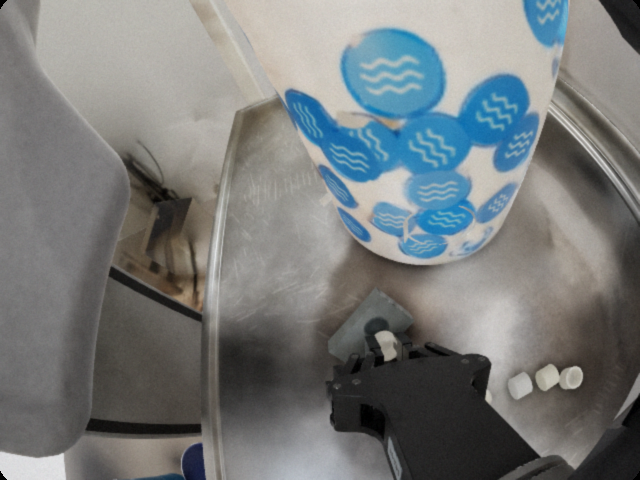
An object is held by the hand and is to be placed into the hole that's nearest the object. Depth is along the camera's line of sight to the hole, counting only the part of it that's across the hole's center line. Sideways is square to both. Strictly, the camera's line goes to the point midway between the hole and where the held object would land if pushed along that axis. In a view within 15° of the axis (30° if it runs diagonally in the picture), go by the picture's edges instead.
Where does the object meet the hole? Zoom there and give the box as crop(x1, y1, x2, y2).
crop(320, 290, 420, 390)
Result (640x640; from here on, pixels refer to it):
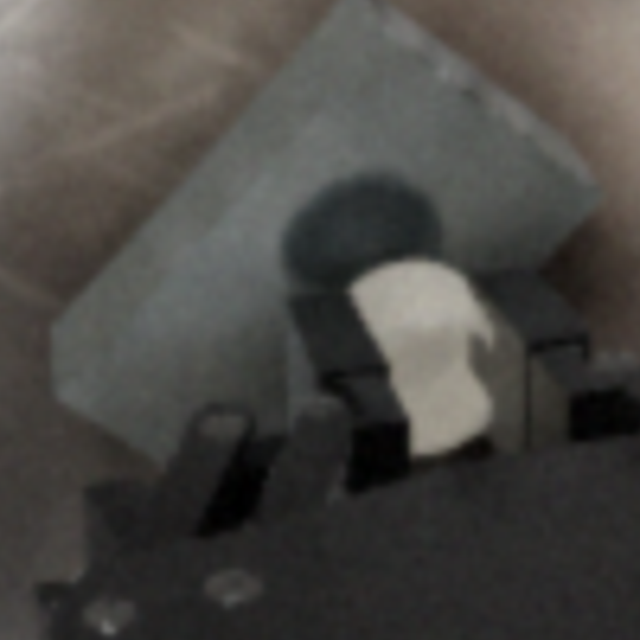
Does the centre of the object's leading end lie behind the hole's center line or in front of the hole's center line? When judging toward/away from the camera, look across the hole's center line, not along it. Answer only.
behind
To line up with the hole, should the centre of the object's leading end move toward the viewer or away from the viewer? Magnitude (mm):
toward, 11.6 mm
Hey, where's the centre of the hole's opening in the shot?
[363, 249]
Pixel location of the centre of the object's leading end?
[401, 327]
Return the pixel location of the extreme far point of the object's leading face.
[424, 387]
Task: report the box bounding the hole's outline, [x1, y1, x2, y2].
[280, 174, 444, 321]
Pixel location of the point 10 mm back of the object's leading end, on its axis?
[422, 368]
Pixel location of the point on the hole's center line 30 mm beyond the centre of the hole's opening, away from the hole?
[412, 382]
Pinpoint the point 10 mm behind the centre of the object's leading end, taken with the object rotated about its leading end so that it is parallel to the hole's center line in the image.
[417, 369]
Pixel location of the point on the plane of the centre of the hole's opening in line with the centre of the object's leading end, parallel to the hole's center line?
[400, 324]
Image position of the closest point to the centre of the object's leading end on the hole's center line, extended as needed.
[363, 251]
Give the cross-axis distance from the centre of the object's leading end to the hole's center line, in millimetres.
11.6 mm
